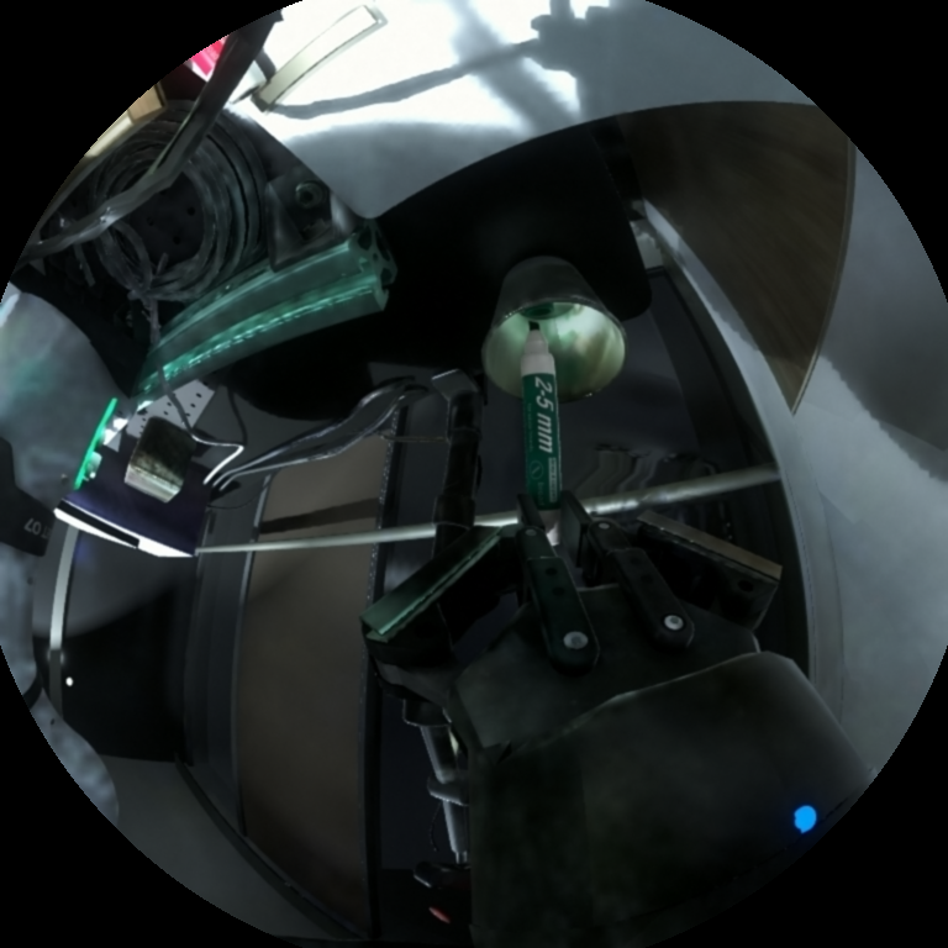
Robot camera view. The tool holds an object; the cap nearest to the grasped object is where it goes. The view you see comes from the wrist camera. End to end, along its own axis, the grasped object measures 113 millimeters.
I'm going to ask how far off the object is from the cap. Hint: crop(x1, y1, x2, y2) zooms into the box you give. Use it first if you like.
crop(450, 270, 580, 400)
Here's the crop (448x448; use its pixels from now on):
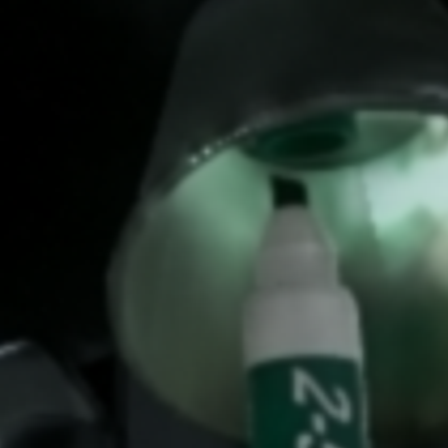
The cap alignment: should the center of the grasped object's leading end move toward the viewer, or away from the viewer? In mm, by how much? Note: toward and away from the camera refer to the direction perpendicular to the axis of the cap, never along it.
away, 4 mm
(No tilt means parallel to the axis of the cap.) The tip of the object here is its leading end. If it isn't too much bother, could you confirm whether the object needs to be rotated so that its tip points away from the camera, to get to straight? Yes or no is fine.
No
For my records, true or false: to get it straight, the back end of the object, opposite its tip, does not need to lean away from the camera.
False
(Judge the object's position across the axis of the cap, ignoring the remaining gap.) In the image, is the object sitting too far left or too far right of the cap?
Left
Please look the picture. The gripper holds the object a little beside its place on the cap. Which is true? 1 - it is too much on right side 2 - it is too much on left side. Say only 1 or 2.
2
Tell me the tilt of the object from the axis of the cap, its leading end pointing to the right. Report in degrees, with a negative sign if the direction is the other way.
4
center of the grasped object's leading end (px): (284,175)
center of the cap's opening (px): (308,145)
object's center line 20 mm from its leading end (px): (294,299)
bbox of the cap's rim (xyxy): [268, 131, 347, 158]
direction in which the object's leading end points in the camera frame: [-0.04, -1.00, -0.03]
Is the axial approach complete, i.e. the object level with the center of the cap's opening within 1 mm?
no
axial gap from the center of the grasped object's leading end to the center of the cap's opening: 6 mm
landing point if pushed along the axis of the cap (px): (278,141)
